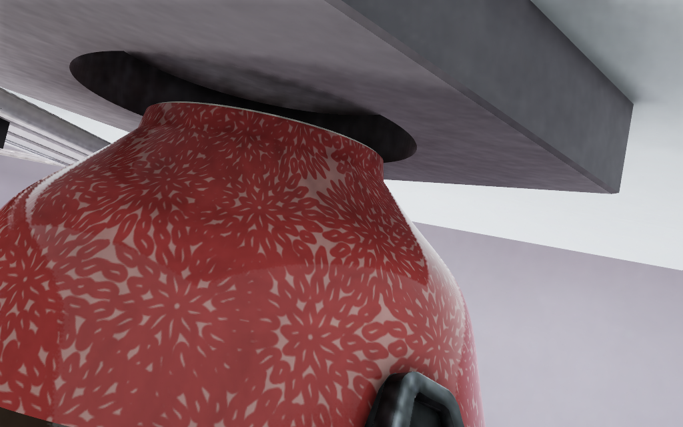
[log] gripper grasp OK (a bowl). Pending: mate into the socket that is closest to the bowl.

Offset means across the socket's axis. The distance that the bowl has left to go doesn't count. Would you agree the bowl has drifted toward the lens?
No

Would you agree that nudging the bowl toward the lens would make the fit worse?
No

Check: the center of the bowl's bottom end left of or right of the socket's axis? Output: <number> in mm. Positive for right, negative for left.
5.0

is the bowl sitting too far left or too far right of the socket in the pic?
too far right

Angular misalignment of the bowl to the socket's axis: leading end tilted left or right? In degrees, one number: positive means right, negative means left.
-1

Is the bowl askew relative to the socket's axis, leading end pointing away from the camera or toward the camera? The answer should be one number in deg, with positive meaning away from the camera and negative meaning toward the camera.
-1

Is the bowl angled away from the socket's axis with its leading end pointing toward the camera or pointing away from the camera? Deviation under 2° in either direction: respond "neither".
neither

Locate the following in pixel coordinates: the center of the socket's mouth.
(247, 117)

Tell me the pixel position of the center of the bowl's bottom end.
(266, 137)

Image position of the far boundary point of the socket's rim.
(243, 146)

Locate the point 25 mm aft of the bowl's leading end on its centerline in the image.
(243, 248)

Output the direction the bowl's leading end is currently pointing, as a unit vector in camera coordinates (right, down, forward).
[0.19, -0.98, 0.10]

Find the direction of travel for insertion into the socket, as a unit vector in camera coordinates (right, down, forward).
[0.20, -0.97, 0.11]

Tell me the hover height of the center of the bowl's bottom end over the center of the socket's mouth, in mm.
2.5

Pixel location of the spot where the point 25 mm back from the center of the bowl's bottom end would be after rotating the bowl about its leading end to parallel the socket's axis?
(242, 248)

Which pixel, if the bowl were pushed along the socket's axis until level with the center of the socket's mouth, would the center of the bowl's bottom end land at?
(269, 127)
